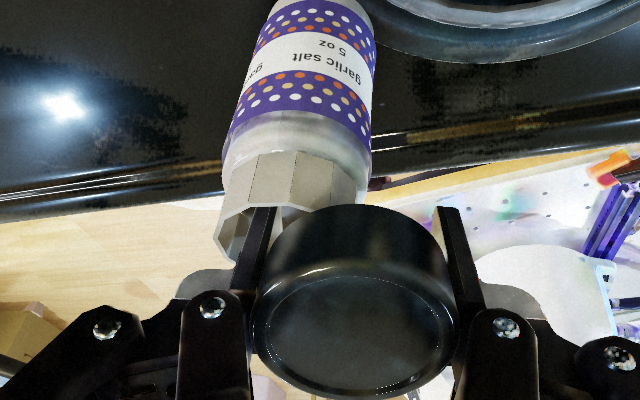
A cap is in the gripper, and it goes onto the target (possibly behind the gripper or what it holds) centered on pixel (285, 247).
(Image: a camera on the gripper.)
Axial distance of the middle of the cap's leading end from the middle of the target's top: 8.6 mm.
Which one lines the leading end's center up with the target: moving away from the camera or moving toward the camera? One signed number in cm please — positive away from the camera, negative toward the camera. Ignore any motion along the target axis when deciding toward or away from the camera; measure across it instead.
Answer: 0.40
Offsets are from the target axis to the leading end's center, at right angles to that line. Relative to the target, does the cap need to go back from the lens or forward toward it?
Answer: Back from the lens, 4.0 mm.
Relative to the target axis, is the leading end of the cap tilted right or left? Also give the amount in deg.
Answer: 1° right
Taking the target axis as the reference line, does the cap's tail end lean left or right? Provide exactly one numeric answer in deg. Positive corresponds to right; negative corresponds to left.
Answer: -1
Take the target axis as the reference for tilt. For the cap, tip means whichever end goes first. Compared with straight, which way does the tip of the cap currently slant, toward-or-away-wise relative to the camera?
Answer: Away from the camera
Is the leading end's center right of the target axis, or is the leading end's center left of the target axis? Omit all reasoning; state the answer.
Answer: Right
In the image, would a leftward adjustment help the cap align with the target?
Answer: Yes
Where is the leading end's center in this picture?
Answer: [356, 275]
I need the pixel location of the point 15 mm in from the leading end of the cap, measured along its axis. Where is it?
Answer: [354, 320]
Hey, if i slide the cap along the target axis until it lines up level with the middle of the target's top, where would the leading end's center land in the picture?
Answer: [357, 246]
